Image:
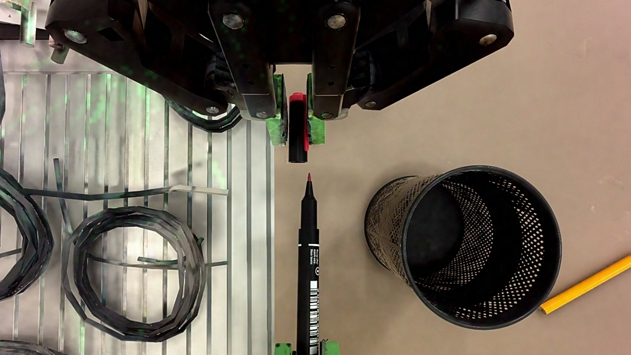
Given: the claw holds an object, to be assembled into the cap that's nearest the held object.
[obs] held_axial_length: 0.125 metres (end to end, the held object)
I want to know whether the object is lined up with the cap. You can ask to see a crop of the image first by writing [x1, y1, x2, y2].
[260, 140, 360, 240]
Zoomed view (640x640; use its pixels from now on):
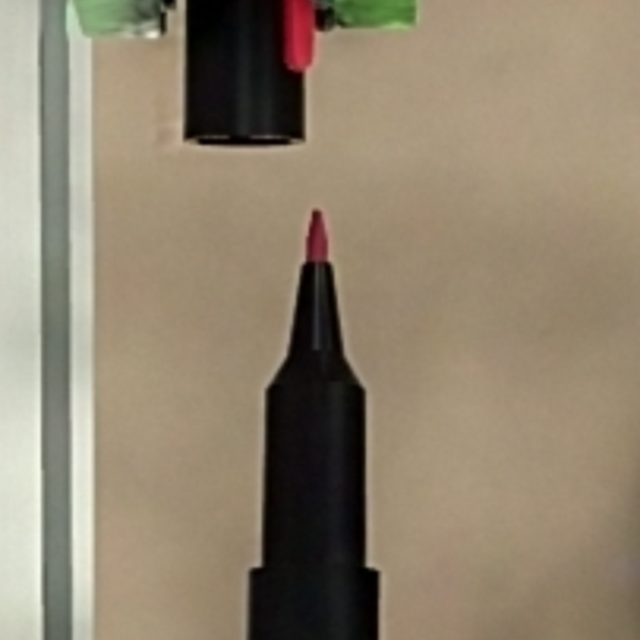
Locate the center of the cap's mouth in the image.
[244, 141]
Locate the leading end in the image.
[317, 208]
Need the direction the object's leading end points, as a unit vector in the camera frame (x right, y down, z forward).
[0.00, -0.96, 0.28]
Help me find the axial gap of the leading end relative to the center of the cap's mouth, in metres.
0.0061 m
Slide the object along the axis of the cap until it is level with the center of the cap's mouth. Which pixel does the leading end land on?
[317, 137]
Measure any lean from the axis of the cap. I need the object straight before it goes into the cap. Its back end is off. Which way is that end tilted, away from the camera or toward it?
Toward the camera.
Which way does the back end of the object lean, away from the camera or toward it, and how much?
Toward the camera, 14 degrees.
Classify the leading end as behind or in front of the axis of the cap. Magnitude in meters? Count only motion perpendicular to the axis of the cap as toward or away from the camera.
Hard to tell from this view: somewhere between 0.0090 m in front and 0.0030 m behind. A closer look or another angle would help.
